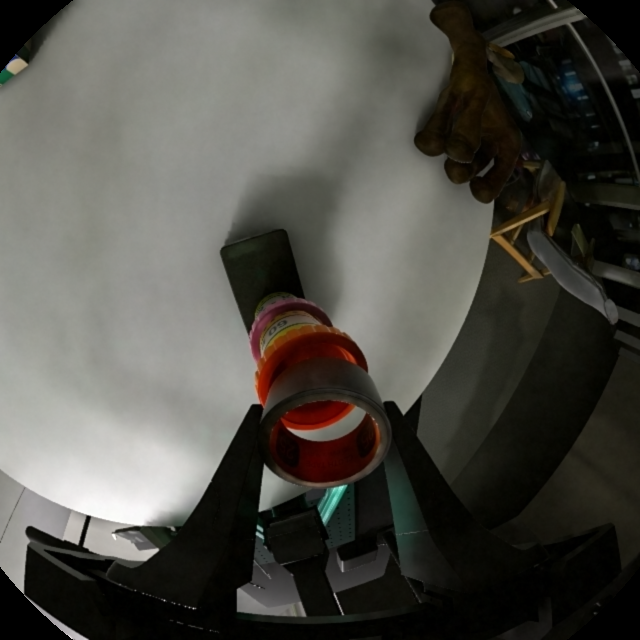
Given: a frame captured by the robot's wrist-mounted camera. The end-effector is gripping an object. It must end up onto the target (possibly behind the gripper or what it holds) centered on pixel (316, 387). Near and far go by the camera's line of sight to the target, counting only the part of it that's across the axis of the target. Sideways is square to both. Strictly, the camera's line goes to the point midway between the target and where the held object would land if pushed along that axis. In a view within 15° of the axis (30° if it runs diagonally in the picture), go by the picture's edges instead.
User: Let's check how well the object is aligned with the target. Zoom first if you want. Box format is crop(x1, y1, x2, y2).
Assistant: crop(200, 300, 400, 500)
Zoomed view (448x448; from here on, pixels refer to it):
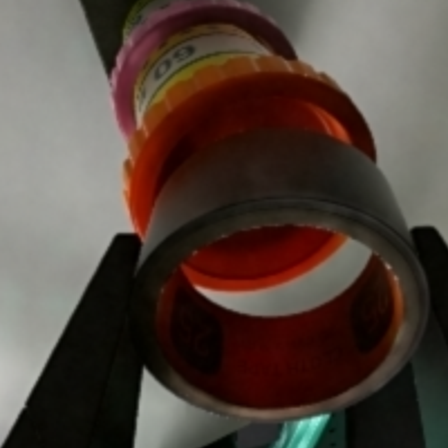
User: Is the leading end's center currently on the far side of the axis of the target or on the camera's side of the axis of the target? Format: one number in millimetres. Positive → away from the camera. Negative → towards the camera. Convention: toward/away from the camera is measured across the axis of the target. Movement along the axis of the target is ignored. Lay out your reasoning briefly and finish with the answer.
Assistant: Leading end at (275, 239), target at (260, 196)
Gap along the axis ≈ 7.3 mm
Pushed straight on, it lands at (264, 217)
Its miss has a component of 20.8 px away from the camera
Scale that way ≈ 4.1 px/mm
Offset = 20.8 / 4.1 = 5.1 mm
So: 5.1
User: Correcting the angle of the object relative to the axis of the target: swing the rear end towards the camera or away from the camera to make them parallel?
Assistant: Away
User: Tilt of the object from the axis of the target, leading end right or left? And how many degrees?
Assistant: Right, 12 deg
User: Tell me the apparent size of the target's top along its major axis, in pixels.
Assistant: 258 px
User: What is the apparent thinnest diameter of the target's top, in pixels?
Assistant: 208 px
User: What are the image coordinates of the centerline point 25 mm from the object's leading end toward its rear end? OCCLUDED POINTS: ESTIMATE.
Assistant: (282, 326)
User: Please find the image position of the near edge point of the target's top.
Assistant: (206, 90)
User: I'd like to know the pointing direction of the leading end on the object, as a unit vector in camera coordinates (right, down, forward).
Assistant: [-0.03, -0.26, 0.97]
